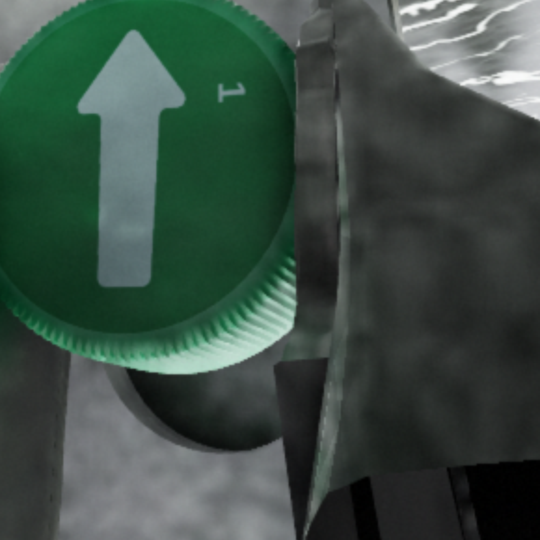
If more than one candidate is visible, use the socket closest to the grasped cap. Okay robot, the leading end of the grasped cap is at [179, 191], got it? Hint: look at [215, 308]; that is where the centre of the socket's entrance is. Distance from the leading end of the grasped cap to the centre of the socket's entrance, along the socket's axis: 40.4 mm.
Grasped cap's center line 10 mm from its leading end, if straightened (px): [140, 167]

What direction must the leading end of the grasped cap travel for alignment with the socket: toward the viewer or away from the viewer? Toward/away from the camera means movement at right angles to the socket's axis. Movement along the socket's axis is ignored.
Away

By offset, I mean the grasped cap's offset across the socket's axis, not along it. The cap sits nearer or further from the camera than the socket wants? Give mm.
Nearer, 5 mm.
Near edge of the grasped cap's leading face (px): [341, 256]
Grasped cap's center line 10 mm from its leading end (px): [141, 164]
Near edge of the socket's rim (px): [340, 365]
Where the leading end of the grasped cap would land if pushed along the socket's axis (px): [282, 253]

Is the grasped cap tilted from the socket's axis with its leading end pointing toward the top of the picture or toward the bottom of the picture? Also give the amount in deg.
2° down

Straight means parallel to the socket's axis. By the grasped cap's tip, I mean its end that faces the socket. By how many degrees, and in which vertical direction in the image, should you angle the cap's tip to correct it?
2° up
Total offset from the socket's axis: 11 mm
